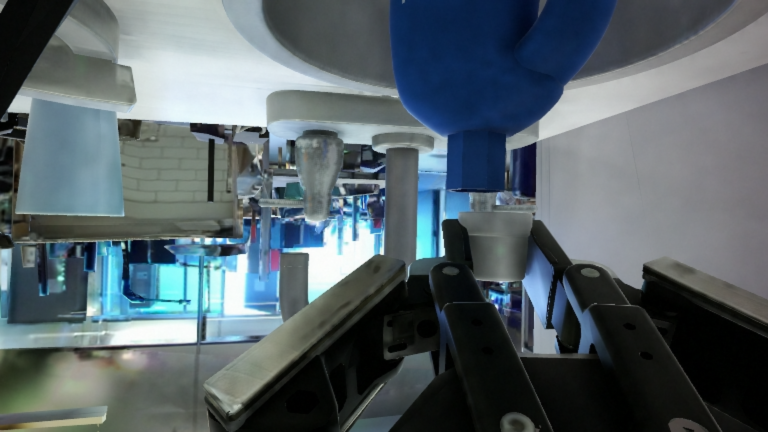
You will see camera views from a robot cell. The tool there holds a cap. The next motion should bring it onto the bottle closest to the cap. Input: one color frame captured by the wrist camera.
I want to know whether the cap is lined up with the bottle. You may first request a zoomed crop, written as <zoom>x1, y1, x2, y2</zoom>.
<zoom>400, 140, 580, 320</zoom>
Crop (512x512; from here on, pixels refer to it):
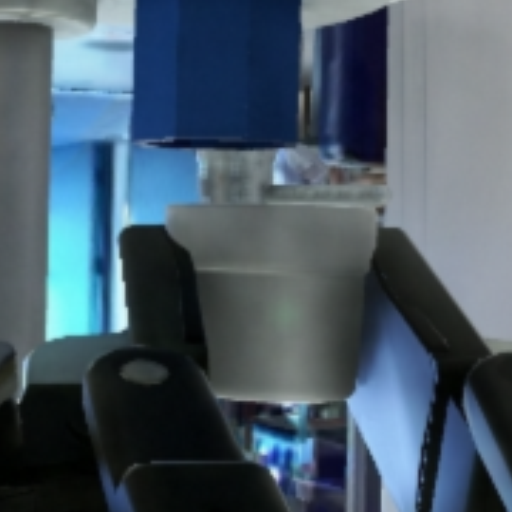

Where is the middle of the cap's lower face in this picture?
(269, 206)

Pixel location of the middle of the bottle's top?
(215, 145)

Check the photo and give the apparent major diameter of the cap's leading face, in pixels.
211 px

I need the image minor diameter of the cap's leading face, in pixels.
5 px

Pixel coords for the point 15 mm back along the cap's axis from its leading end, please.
(266, 328)

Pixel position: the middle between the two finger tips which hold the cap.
(254, 289)

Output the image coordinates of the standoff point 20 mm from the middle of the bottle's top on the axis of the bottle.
(211, 315)

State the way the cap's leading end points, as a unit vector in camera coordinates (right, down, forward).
[0.03, -1.00, 0.01]

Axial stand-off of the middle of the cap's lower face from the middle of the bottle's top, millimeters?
6.8 mm

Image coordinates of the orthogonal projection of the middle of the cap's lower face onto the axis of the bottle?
(213, 203)

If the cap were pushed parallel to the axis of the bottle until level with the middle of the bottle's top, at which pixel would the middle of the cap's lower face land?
(270, 151)
